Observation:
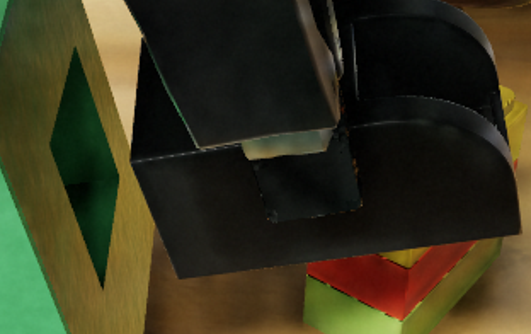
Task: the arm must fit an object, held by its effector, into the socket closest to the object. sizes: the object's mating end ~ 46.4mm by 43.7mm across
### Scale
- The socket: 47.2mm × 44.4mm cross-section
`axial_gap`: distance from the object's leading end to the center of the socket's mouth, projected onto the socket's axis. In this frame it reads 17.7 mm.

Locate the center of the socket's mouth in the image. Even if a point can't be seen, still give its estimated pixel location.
(87, 163)
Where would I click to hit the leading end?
(157, 155)
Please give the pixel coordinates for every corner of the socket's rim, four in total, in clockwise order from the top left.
(72, 35), (119, 177), (103, 294), (49, 146)
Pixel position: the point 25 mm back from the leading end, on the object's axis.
(258, 141)
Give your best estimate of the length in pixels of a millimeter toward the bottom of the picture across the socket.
4.1
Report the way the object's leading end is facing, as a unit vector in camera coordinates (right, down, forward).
[-0.96, 0.13, 0.23]
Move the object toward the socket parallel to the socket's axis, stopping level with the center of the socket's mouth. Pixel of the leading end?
(87, 165)
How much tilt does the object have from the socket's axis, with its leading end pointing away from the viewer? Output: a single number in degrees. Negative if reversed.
1
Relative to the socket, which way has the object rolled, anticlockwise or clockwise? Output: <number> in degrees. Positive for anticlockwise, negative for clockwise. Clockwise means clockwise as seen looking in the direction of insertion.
10
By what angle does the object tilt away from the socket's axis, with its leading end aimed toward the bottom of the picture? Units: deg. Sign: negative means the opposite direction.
-1
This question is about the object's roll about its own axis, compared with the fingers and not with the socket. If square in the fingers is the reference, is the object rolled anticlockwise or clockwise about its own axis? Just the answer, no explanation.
anticlockwise
